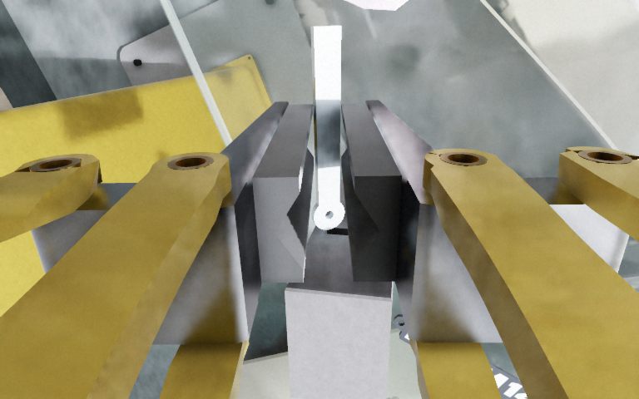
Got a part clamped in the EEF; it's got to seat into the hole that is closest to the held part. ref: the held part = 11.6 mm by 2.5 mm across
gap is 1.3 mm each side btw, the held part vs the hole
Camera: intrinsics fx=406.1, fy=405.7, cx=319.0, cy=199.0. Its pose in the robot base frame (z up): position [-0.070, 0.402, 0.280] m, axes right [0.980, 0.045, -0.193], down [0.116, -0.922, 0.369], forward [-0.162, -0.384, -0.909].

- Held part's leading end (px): (328, 227)
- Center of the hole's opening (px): (345, 231)
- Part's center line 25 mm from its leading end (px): (327, 162)
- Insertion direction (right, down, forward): [0.02, 0.93, 0.37]
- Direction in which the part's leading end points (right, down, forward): [0.02, 0.90, 0.44]
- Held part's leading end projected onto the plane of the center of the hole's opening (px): (328, 228)

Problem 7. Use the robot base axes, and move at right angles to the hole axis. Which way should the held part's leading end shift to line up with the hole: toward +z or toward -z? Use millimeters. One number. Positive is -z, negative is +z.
-1.9

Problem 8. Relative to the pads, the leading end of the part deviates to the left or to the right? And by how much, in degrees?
0°

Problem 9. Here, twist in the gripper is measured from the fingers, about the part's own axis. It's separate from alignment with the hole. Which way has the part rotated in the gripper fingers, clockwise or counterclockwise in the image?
Counterclockwise

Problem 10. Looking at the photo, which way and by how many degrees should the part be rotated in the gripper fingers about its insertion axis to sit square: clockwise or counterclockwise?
clockwise, 22°

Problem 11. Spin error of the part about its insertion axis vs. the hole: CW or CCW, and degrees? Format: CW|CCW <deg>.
CCW 33

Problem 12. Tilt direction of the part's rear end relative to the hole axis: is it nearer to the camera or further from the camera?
Nearer

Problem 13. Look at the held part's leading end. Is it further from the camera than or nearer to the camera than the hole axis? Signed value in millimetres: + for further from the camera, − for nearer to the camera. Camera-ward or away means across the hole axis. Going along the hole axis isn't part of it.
+2.8

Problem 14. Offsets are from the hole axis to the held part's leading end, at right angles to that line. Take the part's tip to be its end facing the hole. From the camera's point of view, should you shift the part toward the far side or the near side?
The near side

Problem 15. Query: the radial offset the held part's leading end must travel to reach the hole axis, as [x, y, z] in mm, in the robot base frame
[6.5, 0.4, 1.9]

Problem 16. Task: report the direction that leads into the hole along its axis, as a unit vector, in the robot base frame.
[0.06, -1.00, 0.00]

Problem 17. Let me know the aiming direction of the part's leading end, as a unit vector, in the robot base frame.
[0.05, -1.00, -0.07]

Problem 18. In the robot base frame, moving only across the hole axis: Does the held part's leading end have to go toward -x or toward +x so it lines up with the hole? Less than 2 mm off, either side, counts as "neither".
+x
